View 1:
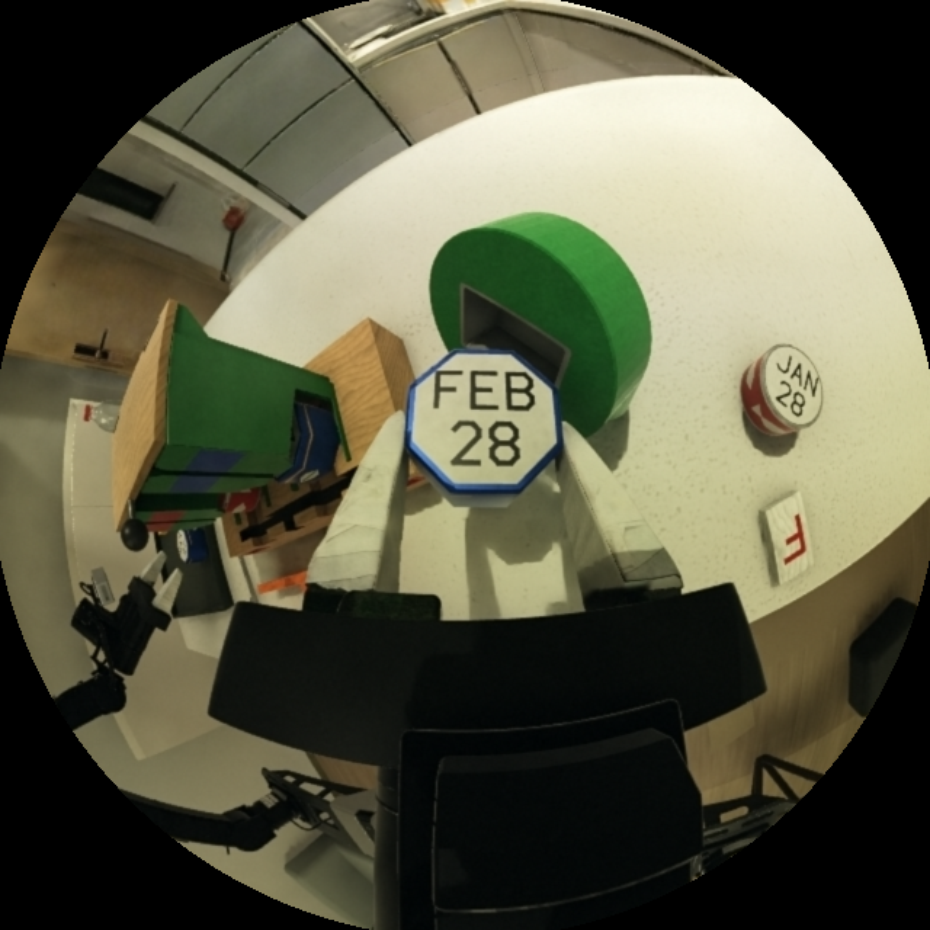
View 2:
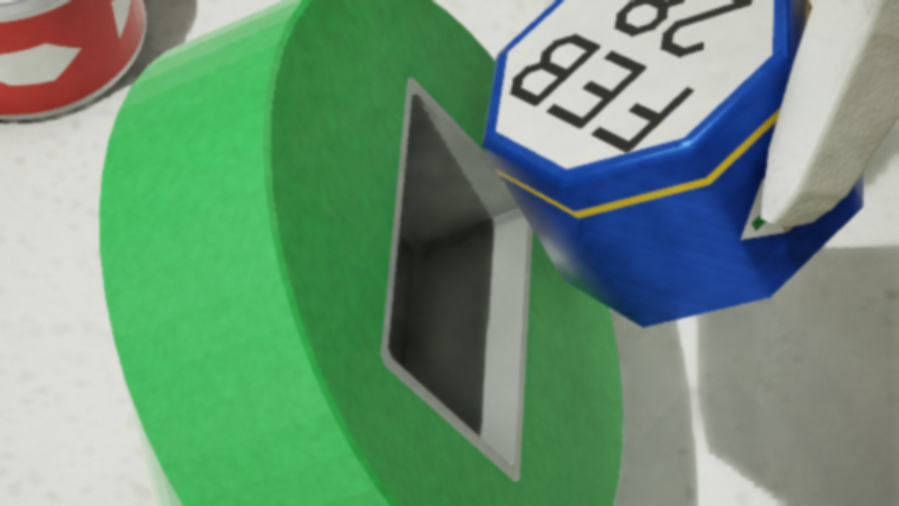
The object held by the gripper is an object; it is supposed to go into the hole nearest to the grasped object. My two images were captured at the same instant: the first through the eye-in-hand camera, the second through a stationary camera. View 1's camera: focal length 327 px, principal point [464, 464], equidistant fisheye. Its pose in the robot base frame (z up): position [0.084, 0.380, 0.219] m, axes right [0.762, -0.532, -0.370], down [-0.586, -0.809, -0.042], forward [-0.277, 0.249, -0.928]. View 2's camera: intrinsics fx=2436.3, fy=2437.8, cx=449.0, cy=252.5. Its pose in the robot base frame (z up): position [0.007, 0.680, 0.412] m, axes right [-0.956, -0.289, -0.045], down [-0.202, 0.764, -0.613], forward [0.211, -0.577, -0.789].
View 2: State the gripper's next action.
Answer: Tilt the object's back end 5 deg up in the image and 5 deg towards the camera, pivoting on its leading end. Turn it 7 deg counterclockwise, as seen from its back end. Shift the object 13.2 mm down in the image and 17.1 mm towards the camera. Then guide it straight in.
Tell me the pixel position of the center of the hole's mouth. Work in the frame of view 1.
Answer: [506, 346]
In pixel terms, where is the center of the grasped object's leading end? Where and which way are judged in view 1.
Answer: [527, 390]
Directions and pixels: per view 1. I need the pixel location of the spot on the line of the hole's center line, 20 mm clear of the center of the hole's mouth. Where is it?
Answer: [474, 368]
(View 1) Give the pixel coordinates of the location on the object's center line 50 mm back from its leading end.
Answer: [438, 472]
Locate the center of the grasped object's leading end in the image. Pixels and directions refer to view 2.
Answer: [530, 169]
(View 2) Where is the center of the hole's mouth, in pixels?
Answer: [462, 276]
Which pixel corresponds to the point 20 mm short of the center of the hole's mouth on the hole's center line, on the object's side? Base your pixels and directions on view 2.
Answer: [564, 240]
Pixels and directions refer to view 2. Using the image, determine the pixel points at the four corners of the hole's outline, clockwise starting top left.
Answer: [412, 89], [528, 209], [514, 468], [387, 353]
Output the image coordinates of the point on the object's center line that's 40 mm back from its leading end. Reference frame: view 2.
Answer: [749, 110]
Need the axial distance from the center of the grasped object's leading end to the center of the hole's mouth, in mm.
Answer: 10.3 mm
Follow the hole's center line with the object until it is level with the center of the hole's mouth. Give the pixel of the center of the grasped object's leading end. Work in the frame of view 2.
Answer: [480, 188]
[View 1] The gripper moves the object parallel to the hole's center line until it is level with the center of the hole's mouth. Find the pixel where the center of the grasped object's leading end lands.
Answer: [542, 377]
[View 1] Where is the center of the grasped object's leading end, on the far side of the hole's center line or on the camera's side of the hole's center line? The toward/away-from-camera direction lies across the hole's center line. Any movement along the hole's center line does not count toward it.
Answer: Camera's side
